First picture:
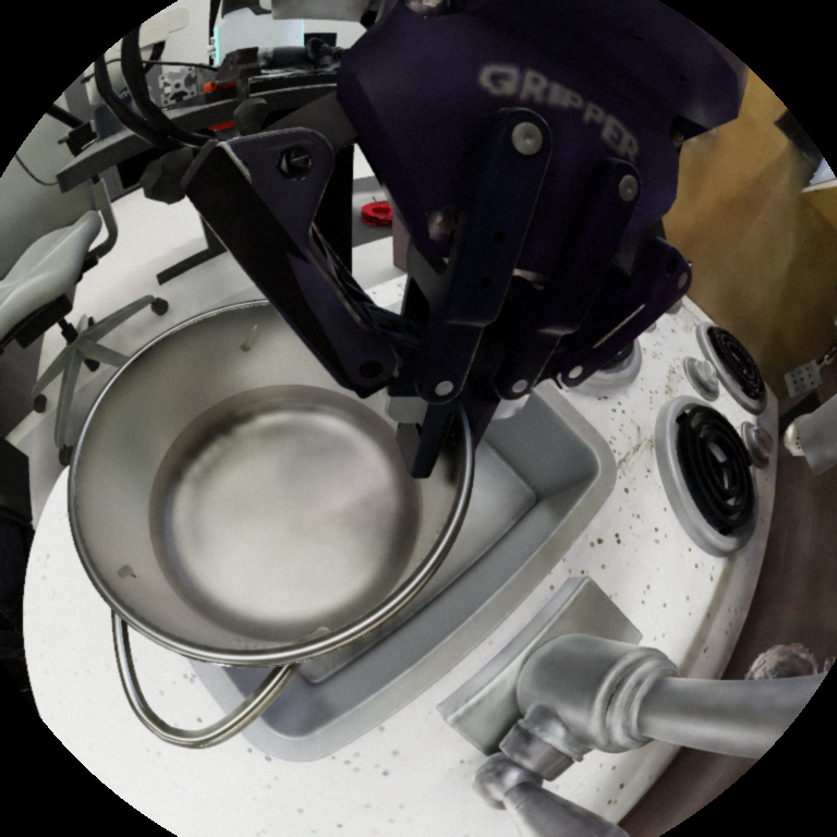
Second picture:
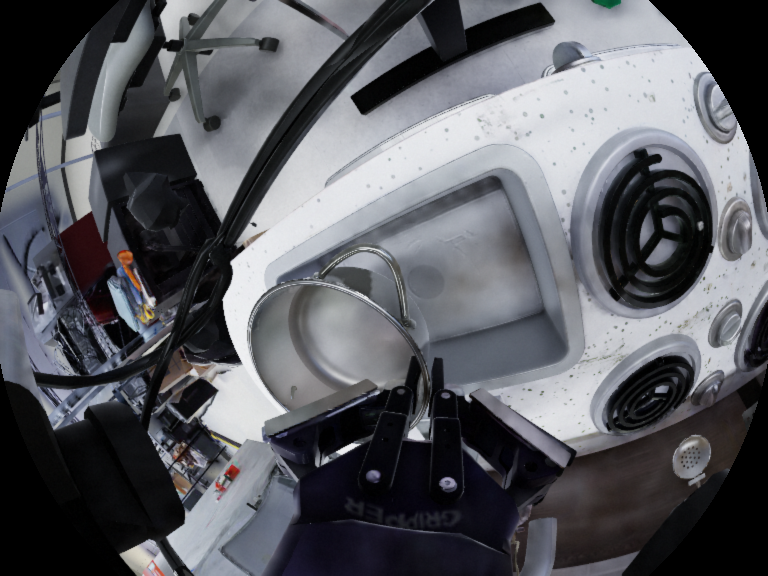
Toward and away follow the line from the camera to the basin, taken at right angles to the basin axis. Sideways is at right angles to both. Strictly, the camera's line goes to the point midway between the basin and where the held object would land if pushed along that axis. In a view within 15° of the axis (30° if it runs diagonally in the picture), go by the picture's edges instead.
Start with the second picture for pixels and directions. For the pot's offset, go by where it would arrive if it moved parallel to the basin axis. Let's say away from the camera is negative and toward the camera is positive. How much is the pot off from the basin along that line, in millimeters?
-28.0 mm
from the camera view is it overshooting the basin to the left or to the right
to the left
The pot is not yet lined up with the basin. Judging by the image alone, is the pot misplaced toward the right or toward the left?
Toward the left
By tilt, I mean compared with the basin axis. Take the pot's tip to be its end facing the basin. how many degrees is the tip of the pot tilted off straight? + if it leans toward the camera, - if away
-9°
